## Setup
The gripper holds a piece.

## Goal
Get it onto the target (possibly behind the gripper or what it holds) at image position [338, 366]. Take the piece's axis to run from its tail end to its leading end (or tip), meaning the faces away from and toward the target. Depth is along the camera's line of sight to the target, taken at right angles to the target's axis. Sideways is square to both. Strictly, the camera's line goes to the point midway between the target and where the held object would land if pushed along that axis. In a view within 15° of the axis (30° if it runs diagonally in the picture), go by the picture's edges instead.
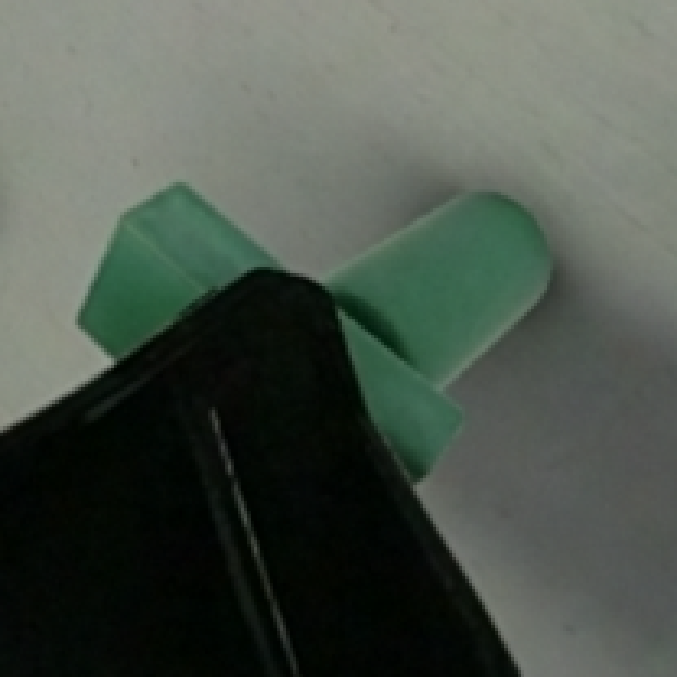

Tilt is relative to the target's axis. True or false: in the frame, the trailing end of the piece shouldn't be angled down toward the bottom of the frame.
True
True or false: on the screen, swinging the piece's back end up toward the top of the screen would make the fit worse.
False
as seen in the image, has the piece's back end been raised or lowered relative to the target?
it's been lowered.
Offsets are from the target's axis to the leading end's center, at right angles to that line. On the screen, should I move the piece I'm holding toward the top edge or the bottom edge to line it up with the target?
bottom
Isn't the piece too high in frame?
Yes
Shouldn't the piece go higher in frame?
No
